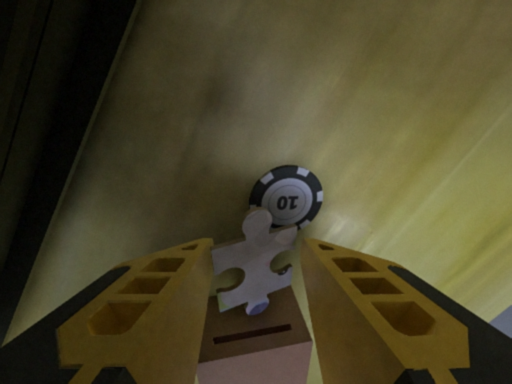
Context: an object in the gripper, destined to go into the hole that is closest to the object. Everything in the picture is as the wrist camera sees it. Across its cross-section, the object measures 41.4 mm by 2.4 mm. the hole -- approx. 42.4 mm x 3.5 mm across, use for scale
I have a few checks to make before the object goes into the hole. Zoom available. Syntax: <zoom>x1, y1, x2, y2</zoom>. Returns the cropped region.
<zoom>160, 170, 360, 370</zoom>
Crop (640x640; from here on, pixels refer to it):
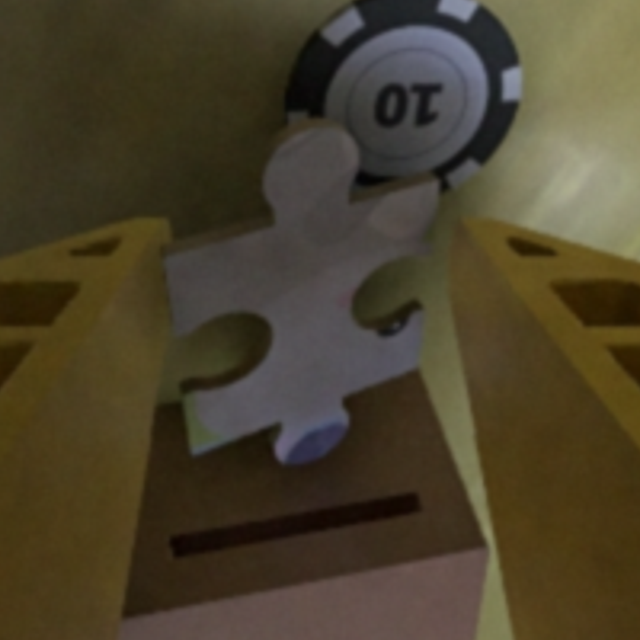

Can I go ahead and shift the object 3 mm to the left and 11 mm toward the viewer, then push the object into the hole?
Not yet. Tilt the object's rear end 3 degrees away from the viewer, pivoting on its leading end. Roll it 13 degrees clockwise, as seen from its rear end. Then make that move, and slide it straight in.

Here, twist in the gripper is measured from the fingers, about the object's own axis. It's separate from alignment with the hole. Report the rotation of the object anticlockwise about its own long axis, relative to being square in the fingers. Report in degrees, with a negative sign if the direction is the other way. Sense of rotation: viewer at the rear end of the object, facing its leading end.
22

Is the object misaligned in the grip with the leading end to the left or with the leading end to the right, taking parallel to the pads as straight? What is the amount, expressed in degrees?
right, 1 degree

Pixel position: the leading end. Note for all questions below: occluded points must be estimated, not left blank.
(310, 453)

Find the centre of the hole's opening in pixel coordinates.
(297, 524)

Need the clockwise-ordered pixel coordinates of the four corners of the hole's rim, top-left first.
(169, 536), (416, 491), (423, 511), (168, 559)

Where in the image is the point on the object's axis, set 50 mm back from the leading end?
(309, 243)

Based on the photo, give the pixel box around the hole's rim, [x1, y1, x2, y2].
[168, 491, 423, 559]

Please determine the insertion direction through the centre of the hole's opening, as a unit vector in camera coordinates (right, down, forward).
[0.02, 0.91, 0.42]

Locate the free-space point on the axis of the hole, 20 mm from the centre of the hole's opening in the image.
(294, 444)

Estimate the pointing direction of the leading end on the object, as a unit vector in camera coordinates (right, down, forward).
[0.00, 0.88, 0.47]

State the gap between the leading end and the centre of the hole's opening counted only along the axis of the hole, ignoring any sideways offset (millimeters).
2 mm

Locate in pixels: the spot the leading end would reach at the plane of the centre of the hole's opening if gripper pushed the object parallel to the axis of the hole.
(310, 462)

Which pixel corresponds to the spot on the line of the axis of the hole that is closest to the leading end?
(297, 515)
